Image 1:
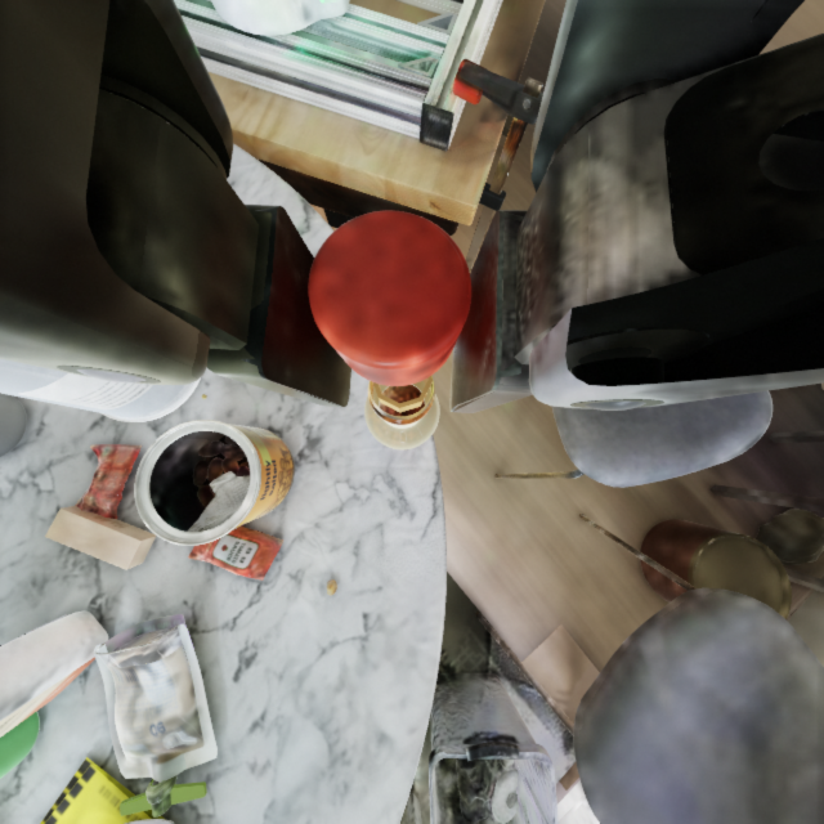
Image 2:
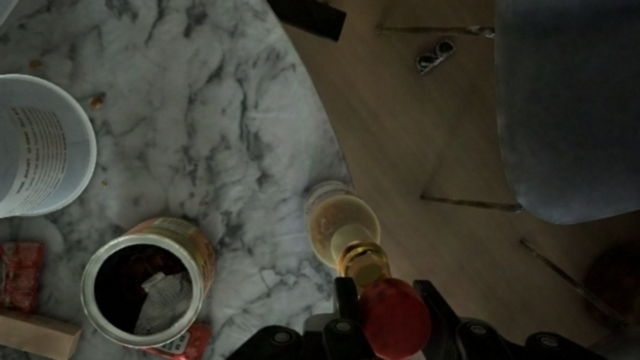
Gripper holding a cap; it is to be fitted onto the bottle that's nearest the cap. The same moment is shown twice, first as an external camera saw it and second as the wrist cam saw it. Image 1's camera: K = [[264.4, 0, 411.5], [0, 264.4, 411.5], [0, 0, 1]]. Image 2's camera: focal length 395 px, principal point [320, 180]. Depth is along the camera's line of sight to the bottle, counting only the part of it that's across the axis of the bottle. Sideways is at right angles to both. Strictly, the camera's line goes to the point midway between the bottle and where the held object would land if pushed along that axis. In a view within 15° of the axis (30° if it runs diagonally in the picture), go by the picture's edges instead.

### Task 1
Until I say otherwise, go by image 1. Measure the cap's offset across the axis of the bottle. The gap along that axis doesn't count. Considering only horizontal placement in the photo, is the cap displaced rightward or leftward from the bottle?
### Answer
It's displaced leftward.
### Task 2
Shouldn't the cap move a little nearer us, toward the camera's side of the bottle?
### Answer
Yes
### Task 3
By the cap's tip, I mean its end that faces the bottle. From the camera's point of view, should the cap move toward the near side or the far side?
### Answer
Toward the near side.
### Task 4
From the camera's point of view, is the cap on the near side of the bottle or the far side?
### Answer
The far side.
